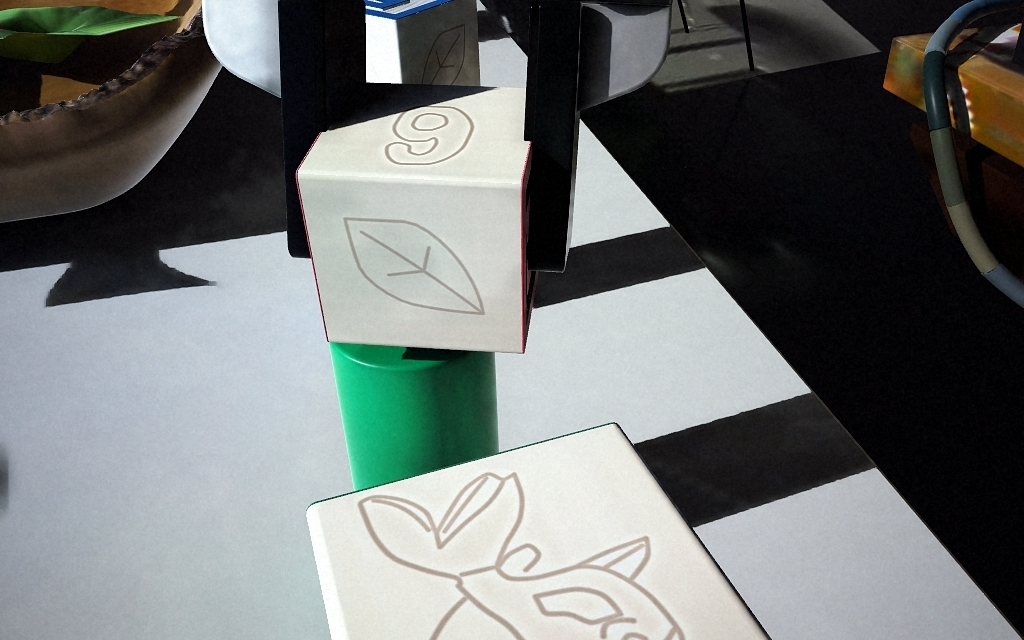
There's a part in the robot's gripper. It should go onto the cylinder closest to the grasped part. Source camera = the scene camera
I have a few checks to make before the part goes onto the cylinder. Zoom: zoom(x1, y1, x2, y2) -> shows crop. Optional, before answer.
zoom(240, 10, 750, 520)
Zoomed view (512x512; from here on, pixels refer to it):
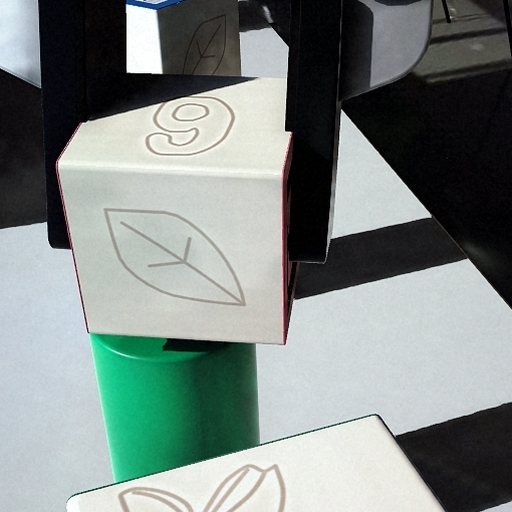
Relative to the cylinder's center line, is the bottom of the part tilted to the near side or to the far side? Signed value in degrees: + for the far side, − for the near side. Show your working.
Bottom at (203, 283)
30 mm back along its center line: (190, 116)
If it were straight, that would be at (190, 108)
The difference has a component of 7.0 px to the near side
At about 2.56 px/mm, that's 7.0 / 2.56 = 2.7 mm
Its tail end leans asin(2.7 / 30) = 5° that way, so its bottom points to the far side
Answer: 5
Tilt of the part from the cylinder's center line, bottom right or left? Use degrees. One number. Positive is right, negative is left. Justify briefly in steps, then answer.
Bottom at (203, 283)
30 mm back along its center line: (190, 116)
If it were straight, that would be at (190, 108)
The difference has a component of 1.1 px left
At about 6.96 px/mm, that's 1.1 / 6.96 = 0.2 mm
Its tail end leans asin(0.2 / 30) = 0° that way
Answer: 0
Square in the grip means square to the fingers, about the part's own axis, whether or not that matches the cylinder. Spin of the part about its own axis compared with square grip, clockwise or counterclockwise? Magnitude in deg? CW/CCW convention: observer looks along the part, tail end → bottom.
0 degrees
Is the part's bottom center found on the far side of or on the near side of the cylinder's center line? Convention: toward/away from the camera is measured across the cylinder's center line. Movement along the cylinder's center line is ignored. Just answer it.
Near side
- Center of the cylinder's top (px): (171, 308)
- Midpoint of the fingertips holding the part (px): (199, 242)
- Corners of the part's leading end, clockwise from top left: (132, 229), (304, 238), (287, 348), (87, 336)
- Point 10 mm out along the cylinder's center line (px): (166, 257)
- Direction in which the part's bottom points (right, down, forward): [0.01, 0.78, 0.63]
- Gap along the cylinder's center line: 7.2 mm
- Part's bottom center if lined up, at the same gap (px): (168, 272)
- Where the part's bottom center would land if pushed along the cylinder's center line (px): (205, 320)
